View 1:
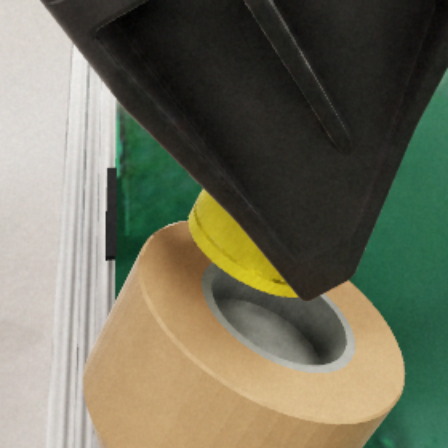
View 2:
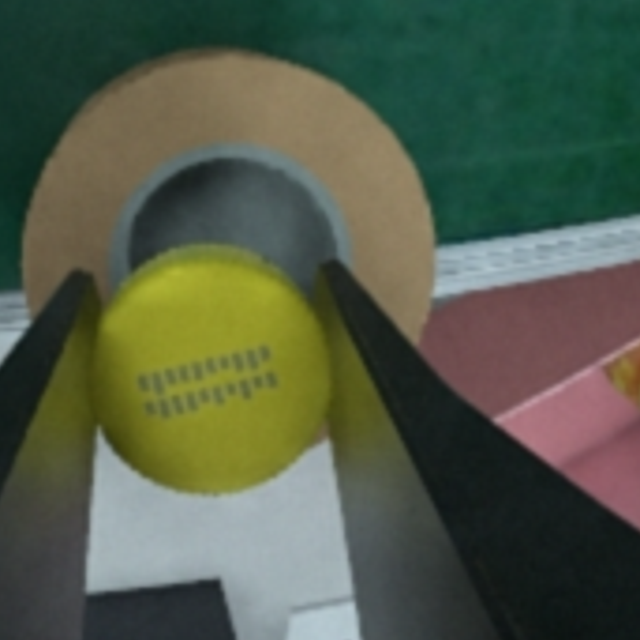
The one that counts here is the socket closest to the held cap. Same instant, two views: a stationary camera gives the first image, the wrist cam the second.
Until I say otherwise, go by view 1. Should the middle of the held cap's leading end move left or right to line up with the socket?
right
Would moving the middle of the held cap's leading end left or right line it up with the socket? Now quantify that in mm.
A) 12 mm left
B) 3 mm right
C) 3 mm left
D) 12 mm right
D
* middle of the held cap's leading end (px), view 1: [256, 249]
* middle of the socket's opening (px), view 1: [281, 311]
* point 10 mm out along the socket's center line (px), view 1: [301, 279]
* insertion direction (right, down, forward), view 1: [-0.52, 0.72, 0.46]
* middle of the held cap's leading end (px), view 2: [209, 351]
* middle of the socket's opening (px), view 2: [231, 265]
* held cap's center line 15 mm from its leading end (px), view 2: [209, 375]
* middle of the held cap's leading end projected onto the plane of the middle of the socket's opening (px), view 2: [207, 336]
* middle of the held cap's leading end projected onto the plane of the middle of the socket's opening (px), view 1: [234, 286]
